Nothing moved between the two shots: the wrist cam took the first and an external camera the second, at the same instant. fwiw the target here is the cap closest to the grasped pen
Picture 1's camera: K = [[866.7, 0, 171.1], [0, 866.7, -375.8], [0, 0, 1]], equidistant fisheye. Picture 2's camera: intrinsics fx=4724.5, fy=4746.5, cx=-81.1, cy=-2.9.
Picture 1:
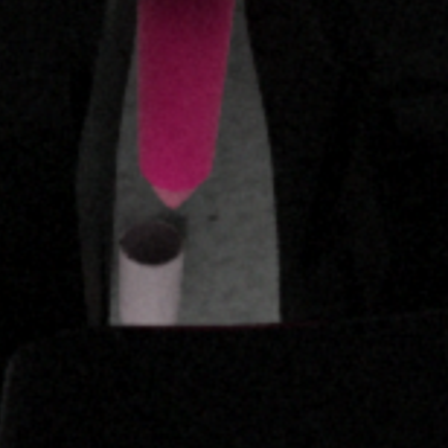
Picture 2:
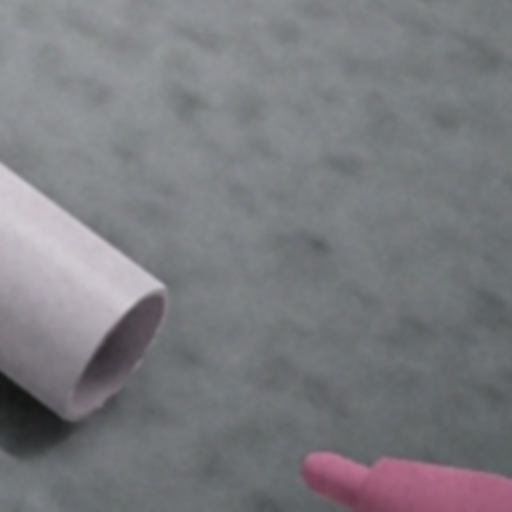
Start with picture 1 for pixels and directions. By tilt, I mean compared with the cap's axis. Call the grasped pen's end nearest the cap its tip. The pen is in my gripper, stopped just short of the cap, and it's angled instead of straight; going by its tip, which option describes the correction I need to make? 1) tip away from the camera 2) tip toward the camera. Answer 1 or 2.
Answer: 2
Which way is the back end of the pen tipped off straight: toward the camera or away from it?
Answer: The back end is tipped toward the camera.
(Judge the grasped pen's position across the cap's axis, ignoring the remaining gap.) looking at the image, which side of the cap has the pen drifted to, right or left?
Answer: right
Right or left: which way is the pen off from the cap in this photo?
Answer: It's off to the right.
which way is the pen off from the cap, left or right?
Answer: right
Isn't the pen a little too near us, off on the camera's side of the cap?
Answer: Yes
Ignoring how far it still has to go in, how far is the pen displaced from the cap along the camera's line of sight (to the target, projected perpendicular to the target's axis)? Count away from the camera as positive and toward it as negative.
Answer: -5.0 mm
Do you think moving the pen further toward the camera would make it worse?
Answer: Yes
